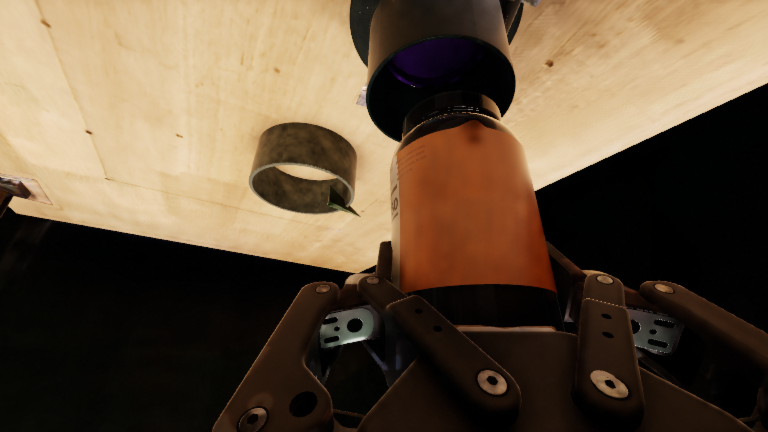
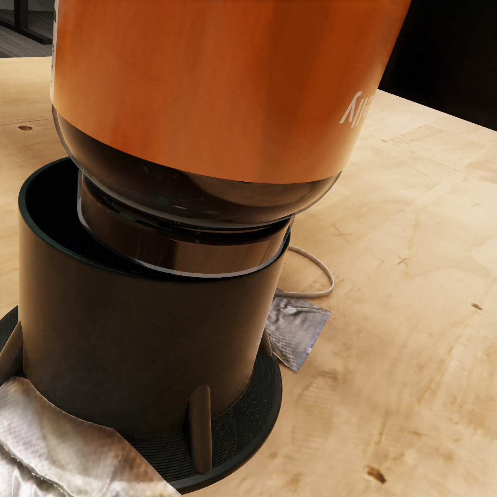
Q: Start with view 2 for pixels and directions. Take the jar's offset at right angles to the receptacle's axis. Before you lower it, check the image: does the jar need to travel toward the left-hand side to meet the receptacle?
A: Yes

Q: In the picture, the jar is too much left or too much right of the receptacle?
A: Too much right

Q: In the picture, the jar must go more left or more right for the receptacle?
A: More left

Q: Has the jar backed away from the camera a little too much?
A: No
